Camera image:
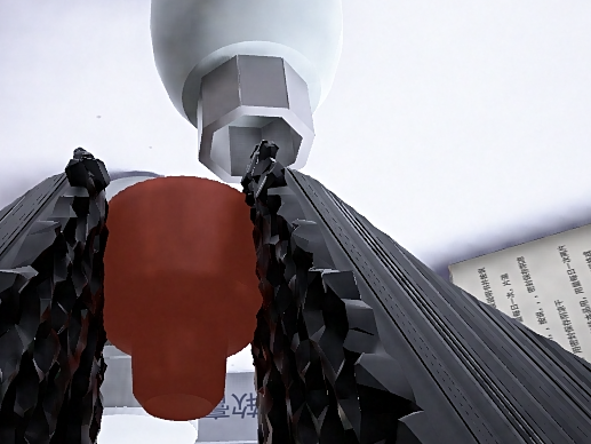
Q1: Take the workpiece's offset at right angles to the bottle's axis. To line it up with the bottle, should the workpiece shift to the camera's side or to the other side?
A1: the camera's side
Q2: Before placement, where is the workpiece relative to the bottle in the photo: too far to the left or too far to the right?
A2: It's too far to the left.
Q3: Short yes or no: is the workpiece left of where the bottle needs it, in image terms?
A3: Yes
